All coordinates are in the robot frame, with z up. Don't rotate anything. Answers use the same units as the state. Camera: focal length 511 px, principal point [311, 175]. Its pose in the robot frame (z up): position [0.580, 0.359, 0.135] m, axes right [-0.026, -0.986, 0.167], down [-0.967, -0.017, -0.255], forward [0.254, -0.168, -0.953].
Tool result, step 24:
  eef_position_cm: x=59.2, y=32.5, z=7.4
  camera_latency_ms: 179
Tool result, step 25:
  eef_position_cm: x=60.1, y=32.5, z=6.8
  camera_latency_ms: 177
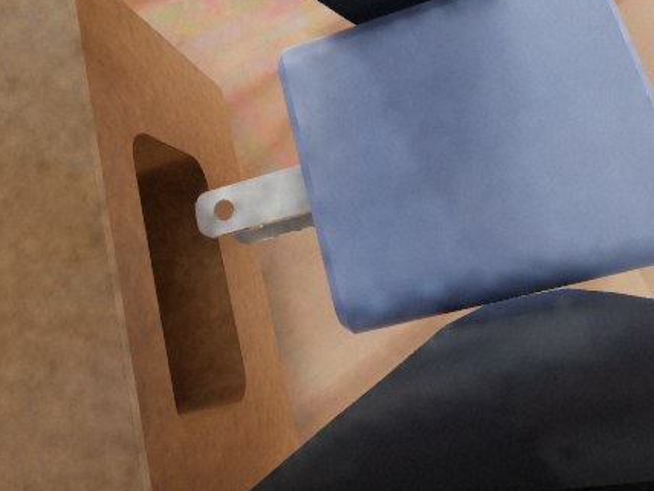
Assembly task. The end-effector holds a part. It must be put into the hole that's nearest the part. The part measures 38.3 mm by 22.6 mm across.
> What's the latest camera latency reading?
177 ms
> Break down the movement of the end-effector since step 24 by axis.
x=0.9, y=0.0, z=-0.6
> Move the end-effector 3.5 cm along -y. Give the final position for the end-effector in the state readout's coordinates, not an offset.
x=60.1, y=29.0, z=6.8
